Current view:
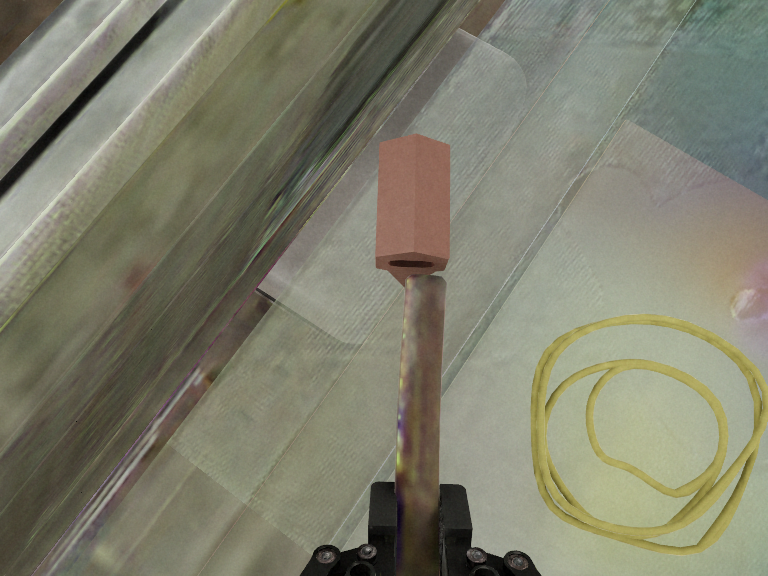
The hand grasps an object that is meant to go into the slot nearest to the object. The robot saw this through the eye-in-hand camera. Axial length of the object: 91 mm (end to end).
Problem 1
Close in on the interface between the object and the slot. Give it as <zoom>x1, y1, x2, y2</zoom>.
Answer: <zoom>320, 210, 540, 430</zoom>
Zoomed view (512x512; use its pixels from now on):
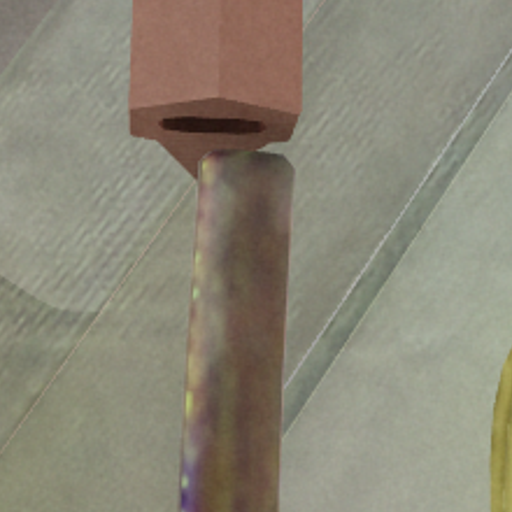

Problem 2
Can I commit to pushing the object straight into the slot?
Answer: Not yet. Tilt the object's tail end 3 degrees nearer to the camera, pivoting on its leading end. Move the object 4.7 mm to the left and 1.6 mm further from the camera. Then guide it straight in.
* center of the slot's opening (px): [212, 125]
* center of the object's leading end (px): [246, 153]
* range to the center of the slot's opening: 18.3 cm
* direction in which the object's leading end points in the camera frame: [0.04, -0.98, 0.20]
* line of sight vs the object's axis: 77 degrees
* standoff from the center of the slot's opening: 4.3 mm
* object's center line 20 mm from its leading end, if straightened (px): [243, 300]
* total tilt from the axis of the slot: 3 degrees
